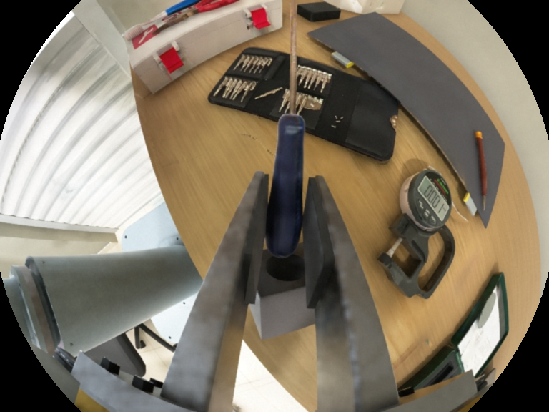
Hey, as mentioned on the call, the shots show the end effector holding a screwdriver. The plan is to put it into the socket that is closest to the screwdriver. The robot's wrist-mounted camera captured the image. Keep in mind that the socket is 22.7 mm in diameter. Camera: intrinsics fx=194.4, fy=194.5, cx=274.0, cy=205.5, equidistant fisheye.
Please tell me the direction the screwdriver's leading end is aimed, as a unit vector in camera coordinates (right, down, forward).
[-0.05, 0.96, 0.28]
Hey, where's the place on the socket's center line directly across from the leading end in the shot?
(287, 261)
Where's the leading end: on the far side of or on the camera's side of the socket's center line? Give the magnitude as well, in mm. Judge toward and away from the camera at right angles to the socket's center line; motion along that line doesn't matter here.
6.5 mm to the far side
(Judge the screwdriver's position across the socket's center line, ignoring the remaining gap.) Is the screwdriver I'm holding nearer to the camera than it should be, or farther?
It's farther than it should be.
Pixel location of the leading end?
(280, 253)
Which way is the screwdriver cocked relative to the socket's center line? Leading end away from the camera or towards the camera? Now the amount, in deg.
6 deg towards
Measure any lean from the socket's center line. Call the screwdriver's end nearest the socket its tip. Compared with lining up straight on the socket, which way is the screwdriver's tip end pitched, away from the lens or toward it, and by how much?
Toward the lens, 6°
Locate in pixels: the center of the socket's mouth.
(287, 266)
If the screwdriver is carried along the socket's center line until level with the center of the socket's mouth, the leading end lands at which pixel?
(280, 258)
